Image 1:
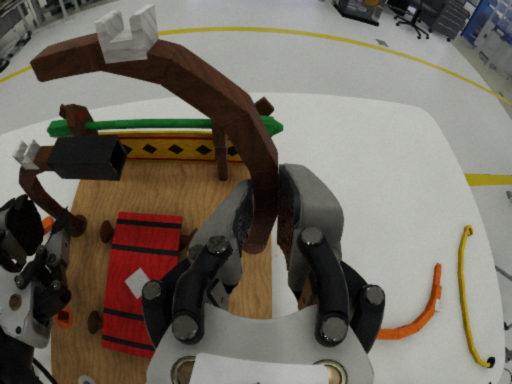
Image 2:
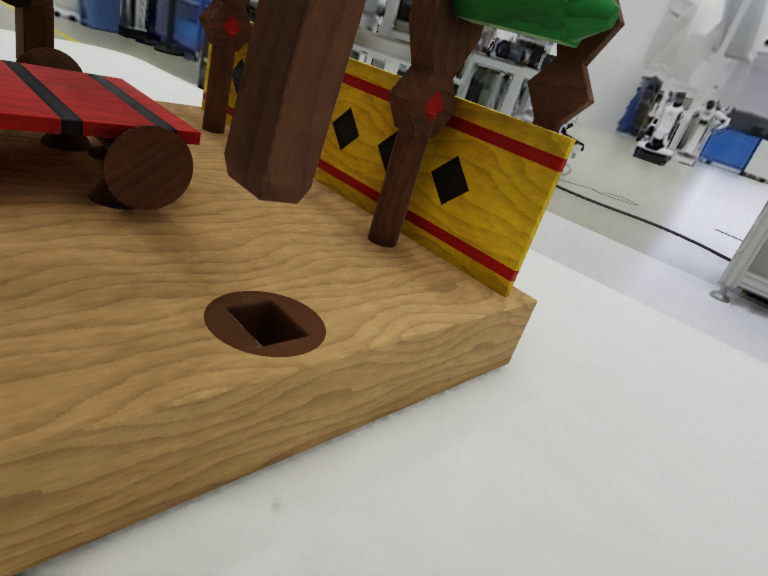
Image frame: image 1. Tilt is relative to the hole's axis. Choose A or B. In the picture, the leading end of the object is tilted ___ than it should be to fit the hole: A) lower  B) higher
A
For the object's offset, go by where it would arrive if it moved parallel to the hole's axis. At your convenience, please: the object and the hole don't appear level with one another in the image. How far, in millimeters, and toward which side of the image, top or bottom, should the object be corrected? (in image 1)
Toward the top, 8.0 mm
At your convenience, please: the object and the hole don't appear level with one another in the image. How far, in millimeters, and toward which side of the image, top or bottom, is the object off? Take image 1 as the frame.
Toward the bottom, 8.0 mm
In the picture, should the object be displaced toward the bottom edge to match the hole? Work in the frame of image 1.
No
